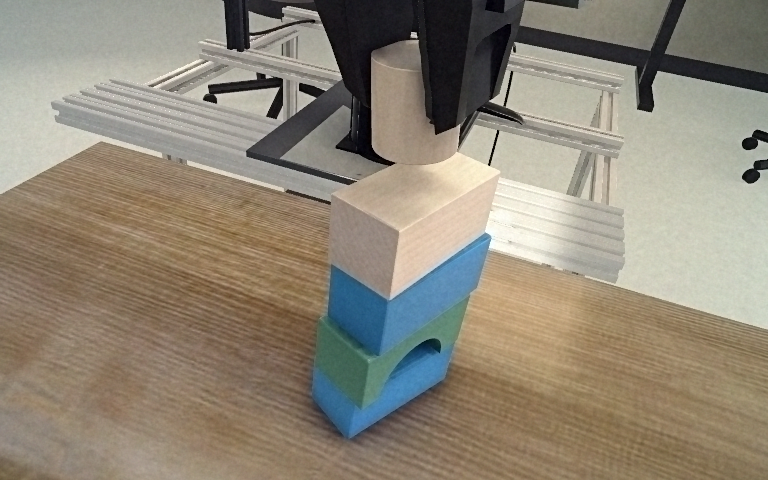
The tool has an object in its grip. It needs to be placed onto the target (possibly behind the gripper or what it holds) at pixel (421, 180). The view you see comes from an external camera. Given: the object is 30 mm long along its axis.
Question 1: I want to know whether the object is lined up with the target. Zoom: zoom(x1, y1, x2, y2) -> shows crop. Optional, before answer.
zoom(240, 0, 600, 360)
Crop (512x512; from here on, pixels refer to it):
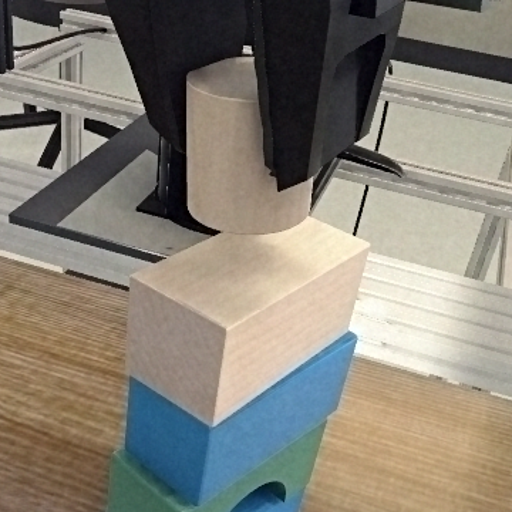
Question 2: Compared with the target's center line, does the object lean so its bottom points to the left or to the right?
Right
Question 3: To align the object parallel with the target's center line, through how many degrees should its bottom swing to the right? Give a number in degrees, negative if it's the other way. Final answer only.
-5
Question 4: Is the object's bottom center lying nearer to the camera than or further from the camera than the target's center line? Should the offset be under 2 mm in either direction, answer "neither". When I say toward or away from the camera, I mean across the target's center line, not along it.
Nearer
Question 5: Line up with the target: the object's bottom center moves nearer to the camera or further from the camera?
Further
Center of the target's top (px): (258, 257)
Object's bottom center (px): (248, 206)
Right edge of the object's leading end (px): (309, 210)
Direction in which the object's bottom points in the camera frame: [-0.01, 0.81, 0.59]
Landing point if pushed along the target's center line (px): (240, 261)
